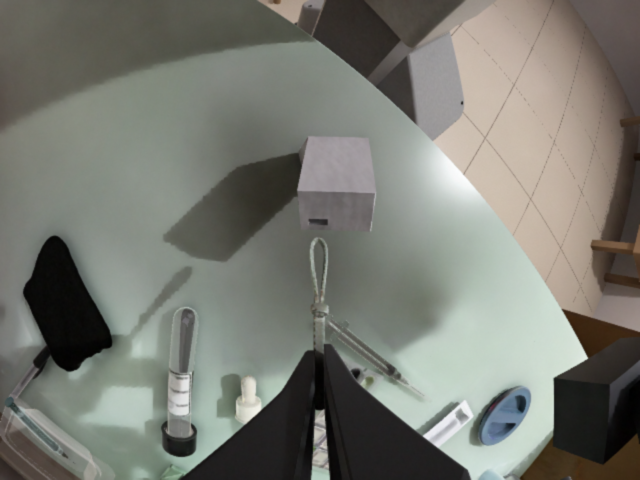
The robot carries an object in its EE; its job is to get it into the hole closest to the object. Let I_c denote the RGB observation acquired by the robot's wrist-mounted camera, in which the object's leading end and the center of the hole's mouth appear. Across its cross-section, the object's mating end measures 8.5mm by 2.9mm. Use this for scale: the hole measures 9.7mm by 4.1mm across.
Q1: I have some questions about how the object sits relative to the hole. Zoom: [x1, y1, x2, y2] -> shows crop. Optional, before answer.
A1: [270, 200, 380, 310]
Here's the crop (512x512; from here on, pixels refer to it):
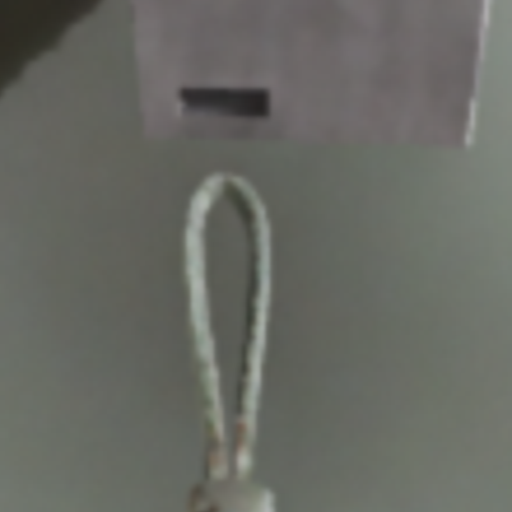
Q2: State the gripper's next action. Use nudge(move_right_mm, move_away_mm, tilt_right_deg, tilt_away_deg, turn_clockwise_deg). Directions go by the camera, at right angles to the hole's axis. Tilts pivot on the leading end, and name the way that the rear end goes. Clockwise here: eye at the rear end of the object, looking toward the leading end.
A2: nudge(-0.9, -5.1, -4, 0, -12)
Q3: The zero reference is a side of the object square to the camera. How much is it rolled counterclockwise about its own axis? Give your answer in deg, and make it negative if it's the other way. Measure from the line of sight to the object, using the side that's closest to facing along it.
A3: -11.2
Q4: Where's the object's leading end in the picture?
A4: (225, 184)
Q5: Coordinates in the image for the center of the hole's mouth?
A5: (224, 102)
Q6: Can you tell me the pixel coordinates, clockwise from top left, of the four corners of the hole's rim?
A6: (179, 87), (269, 90), (269, 117), (180, 115)
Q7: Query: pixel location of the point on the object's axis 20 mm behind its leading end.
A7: (226, 332)
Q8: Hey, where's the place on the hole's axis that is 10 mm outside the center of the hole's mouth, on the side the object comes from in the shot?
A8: (218, 168)
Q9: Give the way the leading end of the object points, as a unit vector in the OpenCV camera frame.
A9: [-0.01, -0.72, 0.69]
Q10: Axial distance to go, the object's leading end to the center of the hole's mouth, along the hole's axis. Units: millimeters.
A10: 7.4 mm
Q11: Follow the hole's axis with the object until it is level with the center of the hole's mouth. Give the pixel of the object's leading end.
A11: (229, 136)
